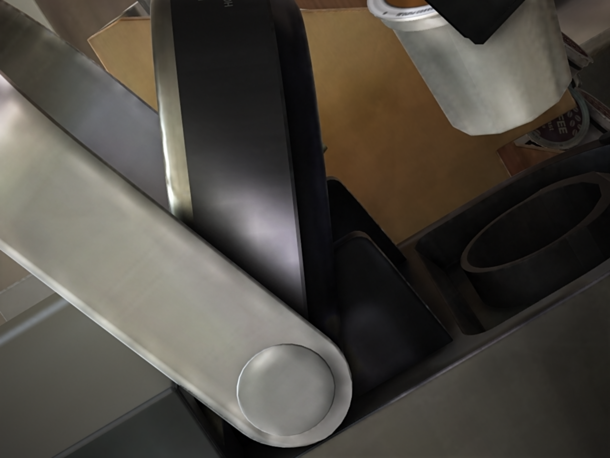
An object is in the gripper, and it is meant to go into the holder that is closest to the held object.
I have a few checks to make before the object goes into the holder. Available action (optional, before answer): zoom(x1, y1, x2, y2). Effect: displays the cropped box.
zoom(300, 30, 610, 340)
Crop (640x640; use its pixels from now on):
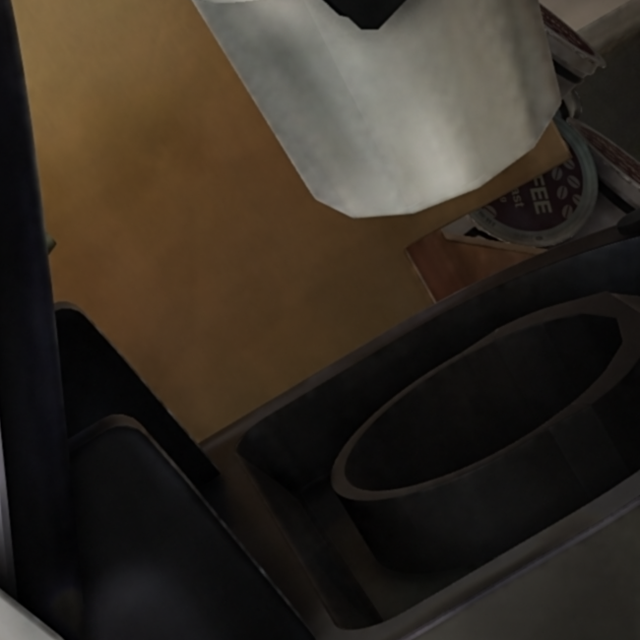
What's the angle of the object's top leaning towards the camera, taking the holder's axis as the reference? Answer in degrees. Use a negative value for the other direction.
14
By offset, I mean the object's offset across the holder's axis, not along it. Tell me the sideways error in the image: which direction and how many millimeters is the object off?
Right, 12.5 mm
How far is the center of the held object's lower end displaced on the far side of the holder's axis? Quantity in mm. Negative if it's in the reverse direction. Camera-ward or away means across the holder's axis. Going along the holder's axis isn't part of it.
-11.3
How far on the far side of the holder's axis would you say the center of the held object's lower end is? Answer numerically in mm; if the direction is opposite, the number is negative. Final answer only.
-11.3
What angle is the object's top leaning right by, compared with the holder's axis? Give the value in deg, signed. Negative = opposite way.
4
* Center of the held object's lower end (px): [436, 139]
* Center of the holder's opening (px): [482, 402]
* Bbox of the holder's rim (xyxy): [348, 317, 624, 492]
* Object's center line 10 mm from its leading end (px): [410, 80]
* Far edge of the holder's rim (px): [460, 358]
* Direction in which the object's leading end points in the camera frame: [0.44, 0.76, 0.49]
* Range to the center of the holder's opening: 38.6 cm
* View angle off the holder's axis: 71 degrees
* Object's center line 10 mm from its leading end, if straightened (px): [402, 77]
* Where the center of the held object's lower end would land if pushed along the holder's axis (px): [572, 383]
